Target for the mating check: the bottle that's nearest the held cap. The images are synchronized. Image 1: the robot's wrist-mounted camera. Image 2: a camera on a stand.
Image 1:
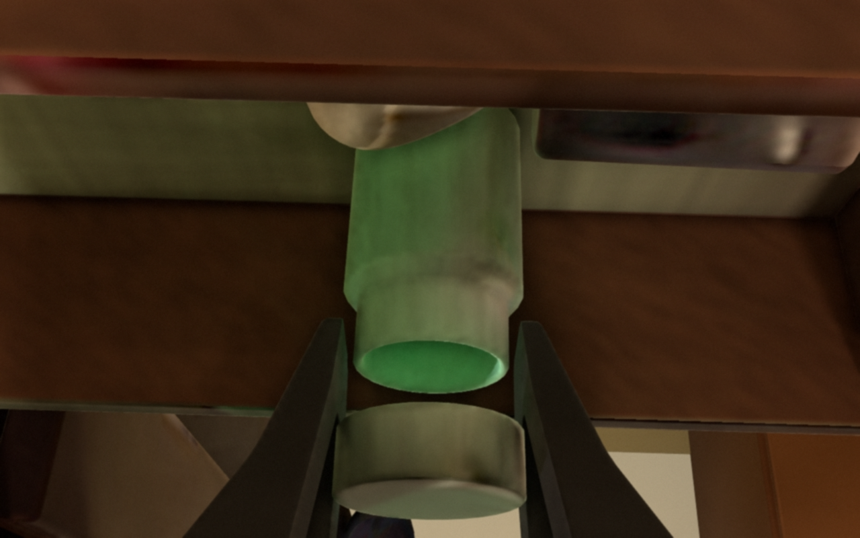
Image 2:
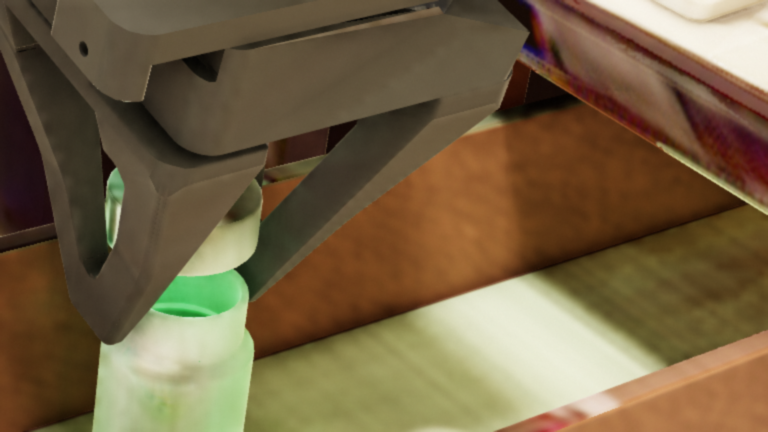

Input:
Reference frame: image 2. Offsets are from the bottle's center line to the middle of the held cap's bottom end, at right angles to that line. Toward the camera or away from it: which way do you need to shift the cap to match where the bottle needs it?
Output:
Toward

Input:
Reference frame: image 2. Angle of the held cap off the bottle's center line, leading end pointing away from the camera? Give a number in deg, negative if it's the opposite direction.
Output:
0

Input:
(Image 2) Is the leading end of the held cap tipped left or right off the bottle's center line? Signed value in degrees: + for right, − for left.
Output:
1

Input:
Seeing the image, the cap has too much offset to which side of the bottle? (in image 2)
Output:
The left
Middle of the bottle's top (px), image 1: (430, 368)
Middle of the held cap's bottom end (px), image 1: (430, 430)
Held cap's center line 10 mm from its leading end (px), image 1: (429, 495)
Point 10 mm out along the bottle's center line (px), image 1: (429, 429)
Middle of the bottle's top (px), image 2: (185, 285)
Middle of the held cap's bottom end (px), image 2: (180, 236)
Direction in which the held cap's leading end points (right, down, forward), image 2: [-0.13, 0.86, 0.49]
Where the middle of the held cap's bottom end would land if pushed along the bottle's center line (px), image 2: (175, 278)
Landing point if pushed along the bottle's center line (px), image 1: (432, 374)
